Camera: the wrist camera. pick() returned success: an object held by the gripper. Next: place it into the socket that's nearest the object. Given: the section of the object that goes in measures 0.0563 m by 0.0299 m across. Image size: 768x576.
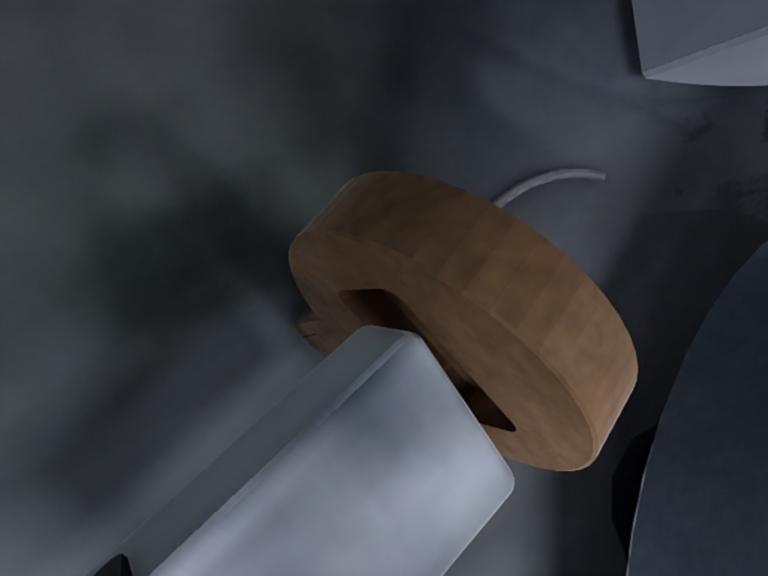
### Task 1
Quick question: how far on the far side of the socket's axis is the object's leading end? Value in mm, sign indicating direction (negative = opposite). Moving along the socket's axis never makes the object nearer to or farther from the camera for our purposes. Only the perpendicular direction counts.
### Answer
+0.4
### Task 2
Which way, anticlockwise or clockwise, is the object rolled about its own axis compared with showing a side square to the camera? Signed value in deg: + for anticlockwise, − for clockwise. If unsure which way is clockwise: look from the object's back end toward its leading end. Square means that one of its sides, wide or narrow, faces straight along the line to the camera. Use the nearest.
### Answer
-32
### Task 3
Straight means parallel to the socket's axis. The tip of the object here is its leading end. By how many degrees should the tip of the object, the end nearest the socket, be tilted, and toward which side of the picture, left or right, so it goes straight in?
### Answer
9° to the left
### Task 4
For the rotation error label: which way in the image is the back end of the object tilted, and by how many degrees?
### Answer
Left, 9°
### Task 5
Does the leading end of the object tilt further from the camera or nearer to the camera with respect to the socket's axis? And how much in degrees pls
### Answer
Further, 1°
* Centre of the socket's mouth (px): (426, 361)
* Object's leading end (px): (444, 398)
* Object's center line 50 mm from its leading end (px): (308, 540)
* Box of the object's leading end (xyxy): [369, 320, 522, 480]
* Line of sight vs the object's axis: 72°
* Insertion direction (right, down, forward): [0.58, -0.72, 0.37]
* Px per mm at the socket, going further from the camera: 1.1
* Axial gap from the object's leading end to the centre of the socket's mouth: 5.4 mm
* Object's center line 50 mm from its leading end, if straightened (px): (331, 562)
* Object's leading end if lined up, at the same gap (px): (415, 376)
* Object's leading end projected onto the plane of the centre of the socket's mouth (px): (454, 382)
